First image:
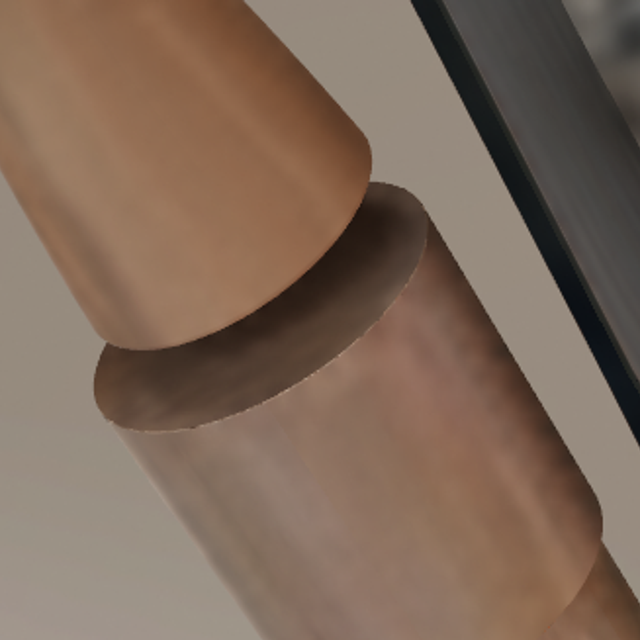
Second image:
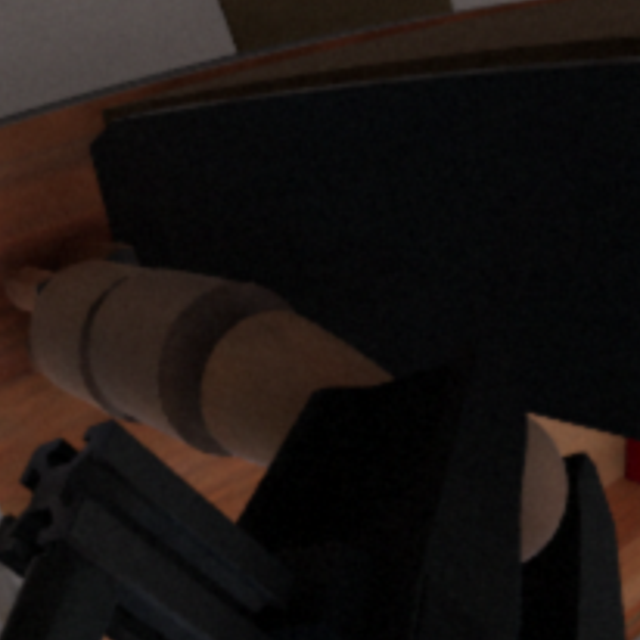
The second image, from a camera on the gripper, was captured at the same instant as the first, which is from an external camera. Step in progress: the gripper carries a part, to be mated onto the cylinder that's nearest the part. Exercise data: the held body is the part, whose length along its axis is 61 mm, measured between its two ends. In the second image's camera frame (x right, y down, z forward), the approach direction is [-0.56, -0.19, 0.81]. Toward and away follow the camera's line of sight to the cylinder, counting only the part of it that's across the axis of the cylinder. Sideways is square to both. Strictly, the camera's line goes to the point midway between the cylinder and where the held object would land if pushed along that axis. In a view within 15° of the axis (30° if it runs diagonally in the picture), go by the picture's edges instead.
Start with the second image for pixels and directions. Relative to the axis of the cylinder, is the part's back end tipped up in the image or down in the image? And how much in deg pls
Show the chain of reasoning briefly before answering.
Leading end at [268, 386]
50 mm back along its center line: [476, 485]
If it were straight, that would be at [488, 461]
The difference has a component of 26.3 px down in the image
At about 8.49 px/mm, that's 26.3 / 8.49 = 3.1 mm
Its back end leans asin(3.1 / 50) = 4° that way, so its leading end points up in the image
Answer: down, 4 degrees
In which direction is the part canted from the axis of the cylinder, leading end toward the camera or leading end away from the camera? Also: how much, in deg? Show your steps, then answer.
If it were straight, the part would be seen about 33° from end-on
It's seen about 33° from end-on
Its back end leans 33 - 33 = 0°
Answer: 0 degrees
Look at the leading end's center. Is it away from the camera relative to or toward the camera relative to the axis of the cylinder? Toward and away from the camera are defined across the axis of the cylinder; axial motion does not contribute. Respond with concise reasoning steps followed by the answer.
The second image: leading end at [268, 386], cylinder at [236, 371]
The first image: leading end at [231, 235], cylinder at [258, 302]
Let g be the gap along the axis, d the offset away from the second image's camera, and s the offset downward in the second image
s ≈ 0.6 mm
In the second image it looks 5.6 mm out along the axis: 0.52 g + 0.86 d = 5.6
In the first image it looks 5.1 mm out along the axis: 0.9 g - 0.34 d - 0.28 s = 5.1
Solving: g = 6.8 mm, d = 2.4 mm
Answer: away
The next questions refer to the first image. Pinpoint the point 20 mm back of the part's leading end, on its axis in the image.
[76, 23]
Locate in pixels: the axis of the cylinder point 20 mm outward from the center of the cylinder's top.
[118, 88]
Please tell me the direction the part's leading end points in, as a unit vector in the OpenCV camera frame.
[0.47, 0.66, 0.59]
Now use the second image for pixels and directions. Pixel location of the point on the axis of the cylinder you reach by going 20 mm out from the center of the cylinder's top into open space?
[304, 393]
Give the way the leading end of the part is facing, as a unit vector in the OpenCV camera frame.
[-0.53, -0.25, 0.81]
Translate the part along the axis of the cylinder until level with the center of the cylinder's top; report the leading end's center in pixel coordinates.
[247, 378]
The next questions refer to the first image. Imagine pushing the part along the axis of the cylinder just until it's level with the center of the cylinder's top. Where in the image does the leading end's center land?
[277, 306]
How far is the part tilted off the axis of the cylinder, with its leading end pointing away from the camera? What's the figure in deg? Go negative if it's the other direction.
2
